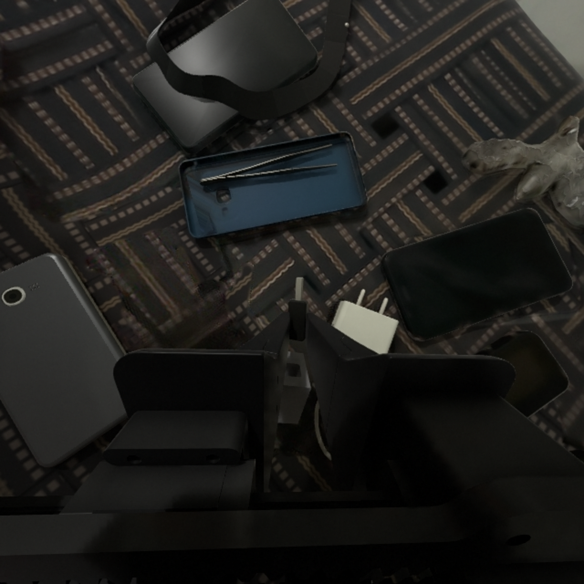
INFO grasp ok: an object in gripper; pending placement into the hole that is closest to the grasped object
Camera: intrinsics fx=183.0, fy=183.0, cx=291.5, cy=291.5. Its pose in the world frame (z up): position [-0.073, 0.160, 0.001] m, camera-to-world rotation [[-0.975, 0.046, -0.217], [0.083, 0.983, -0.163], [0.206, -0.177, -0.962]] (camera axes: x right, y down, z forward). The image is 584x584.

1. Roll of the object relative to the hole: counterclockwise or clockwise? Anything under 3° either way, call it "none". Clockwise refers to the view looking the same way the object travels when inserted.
clockwise
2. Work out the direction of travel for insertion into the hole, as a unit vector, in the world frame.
[0.19, 0.81, -0.55]
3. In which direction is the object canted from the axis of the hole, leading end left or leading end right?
right
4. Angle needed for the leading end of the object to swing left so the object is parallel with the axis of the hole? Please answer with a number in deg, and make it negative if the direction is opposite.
+13.0
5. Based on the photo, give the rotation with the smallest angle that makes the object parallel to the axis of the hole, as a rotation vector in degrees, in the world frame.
[-15, -2, -8]
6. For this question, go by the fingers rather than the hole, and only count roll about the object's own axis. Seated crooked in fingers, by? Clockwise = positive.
+20.5°
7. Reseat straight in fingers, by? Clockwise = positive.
-20.5°
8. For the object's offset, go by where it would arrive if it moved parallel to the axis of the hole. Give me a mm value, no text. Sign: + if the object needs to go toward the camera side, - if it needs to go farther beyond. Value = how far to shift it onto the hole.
7.7
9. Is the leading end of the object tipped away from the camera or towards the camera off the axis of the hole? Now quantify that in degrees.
towards, 10.7°
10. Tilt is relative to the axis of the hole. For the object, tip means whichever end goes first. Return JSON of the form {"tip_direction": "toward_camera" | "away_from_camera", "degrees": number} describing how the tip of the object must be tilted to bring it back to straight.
{"tip_direction": "away_from_camera", "degrees": 10.7}
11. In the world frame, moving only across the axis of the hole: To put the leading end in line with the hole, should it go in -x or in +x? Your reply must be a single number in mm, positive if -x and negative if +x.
-2.3
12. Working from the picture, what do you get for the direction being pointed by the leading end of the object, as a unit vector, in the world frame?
[0.06, 0.94, -0.33]
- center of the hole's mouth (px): (289, 369)
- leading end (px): (296, 338)
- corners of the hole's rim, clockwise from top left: (277, 361), (299, 364), (301, 377), (277, 374)
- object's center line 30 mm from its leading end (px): (299, 289)
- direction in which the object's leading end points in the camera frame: [-0.04, 0.99, 0.15]
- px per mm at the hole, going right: 1.7
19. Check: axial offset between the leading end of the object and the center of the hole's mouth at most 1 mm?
no
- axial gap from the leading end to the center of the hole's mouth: 16.8 mm
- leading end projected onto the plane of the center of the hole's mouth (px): (290, 360)
